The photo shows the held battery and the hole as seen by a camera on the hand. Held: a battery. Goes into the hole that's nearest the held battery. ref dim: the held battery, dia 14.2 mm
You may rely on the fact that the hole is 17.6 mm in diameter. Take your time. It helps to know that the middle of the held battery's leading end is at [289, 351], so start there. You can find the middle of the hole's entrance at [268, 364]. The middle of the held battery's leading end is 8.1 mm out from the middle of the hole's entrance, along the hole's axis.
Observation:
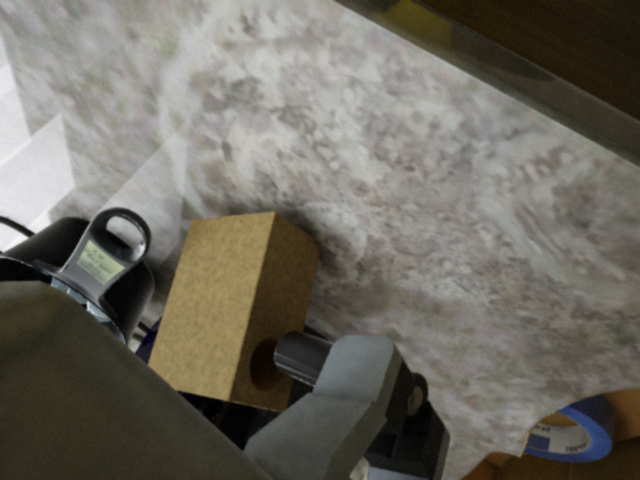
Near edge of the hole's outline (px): [250, 362]
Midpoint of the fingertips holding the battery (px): [399, 378]
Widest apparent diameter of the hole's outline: 54 px
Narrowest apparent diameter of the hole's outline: 35 px
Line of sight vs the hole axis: 48°
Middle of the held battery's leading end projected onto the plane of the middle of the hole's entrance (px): [271, 348]
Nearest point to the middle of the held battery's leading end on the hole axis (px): [286, 367]
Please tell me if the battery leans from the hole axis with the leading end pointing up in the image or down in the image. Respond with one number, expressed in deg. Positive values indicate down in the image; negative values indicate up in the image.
-10
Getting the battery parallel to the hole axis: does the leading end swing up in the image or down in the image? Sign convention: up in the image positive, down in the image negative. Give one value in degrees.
-10
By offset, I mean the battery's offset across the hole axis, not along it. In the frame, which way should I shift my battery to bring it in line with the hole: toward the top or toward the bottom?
bottom
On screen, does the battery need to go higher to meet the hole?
No
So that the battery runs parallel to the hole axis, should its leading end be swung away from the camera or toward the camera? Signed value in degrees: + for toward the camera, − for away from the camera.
+7
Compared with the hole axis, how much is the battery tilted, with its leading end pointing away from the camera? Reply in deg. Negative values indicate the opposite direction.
+7
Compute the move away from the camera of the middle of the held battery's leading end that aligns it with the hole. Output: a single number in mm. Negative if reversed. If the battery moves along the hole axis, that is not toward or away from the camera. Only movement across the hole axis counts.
-0.5
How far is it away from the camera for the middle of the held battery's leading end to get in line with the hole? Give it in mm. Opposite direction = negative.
-0.5
